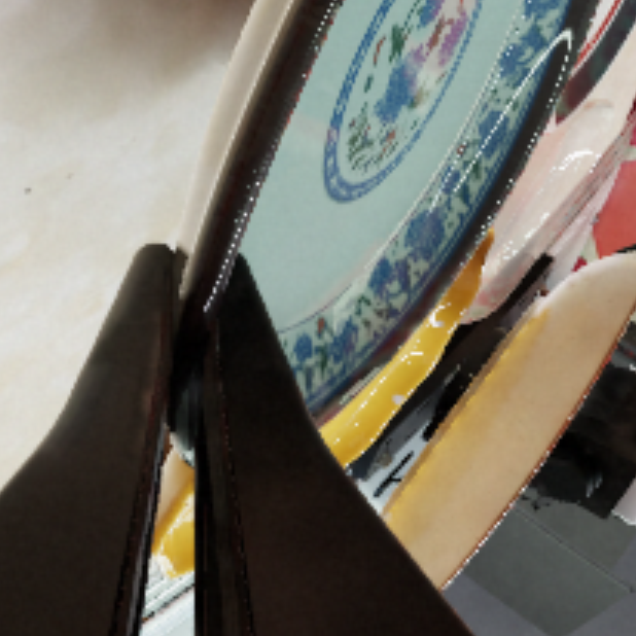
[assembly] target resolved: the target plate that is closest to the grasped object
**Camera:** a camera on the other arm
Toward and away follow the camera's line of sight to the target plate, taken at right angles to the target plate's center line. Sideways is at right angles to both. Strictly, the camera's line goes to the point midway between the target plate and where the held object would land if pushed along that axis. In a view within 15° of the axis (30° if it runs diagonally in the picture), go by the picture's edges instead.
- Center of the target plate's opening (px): (343,411)
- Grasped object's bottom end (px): (464,413)
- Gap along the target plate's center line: 40.5 mm
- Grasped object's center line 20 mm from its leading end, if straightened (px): (504,442)
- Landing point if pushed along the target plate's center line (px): (385,355)
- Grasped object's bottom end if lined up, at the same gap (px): (418,470)
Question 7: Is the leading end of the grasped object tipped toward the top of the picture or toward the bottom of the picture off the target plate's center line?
Down
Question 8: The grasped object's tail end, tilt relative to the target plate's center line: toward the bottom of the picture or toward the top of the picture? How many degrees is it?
Up, 3 degrees
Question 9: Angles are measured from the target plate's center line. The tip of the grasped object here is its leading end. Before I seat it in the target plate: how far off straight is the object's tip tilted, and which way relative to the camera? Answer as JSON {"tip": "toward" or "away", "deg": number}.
{"tip": "toward", "deg": 2}
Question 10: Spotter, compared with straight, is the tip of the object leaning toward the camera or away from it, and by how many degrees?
Toward the camera, 2°
